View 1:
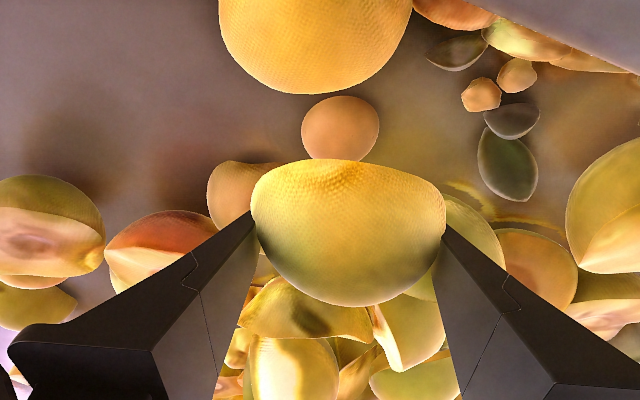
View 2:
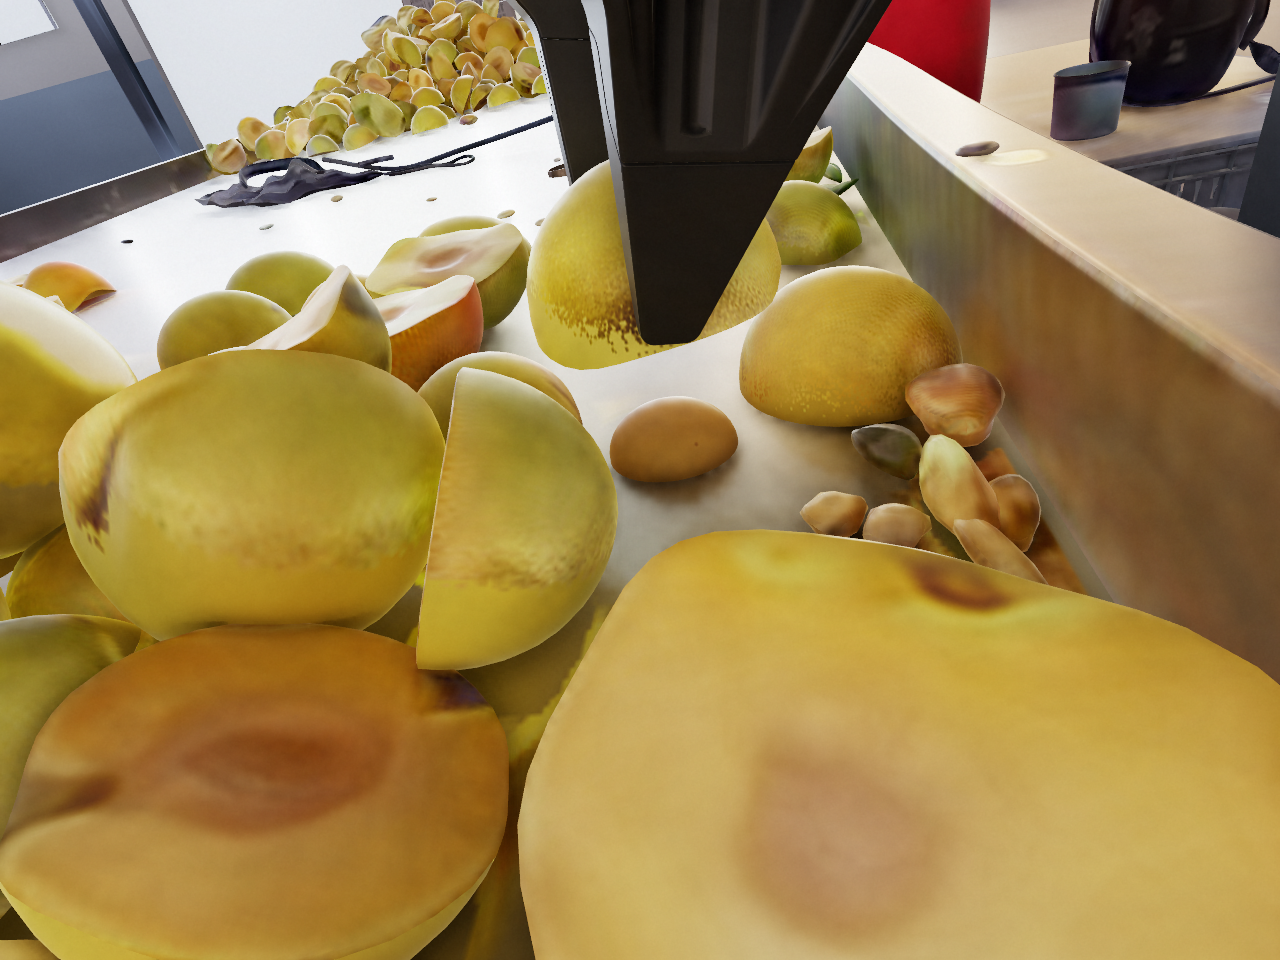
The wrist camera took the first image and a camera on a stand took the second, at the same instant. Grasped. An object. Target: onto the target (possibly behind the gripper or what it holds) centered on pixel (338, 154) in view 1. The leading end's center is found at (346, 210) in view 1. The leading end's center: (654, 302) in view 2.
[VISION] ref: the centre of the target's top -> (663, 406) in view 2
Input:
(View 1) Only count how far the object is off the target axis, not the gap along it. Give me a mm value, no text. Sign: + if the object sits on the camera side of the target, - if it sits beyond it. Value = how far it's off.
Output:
2.6
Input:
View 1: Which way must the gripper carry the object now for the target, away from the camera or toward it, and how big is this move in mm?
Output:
Away from the camera, 2.6 mm.
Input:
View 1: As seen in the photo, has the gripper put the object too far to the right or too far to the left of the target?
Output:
It has put it too far to the right.
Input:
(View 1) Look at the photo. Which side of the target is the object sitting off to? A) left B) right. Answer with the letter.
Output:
B
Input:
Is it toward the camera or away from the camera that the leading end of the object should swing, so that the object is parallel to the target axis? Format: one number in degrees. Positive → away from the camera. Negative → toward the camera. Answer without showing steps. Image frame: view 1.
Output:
4
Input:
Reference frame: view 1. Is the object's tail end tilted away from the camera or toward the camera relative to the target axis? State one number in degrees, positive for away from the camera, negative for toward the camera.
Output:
4
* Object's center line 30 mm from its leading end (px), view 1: (342, 295)
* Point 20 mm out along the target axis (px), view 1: (337, 195)
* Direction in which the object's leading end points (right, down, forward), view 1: [0.07, -0.83, 0.55]
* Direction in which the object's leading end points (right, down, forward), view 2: [0.27, 0.79, 0.55]
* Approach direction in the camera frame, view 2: [0.21, 0.80, 0.56]
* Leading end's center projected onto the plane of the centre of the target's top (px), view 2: (676, 408)
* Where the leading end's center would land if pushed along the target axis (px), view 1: (347, 149)
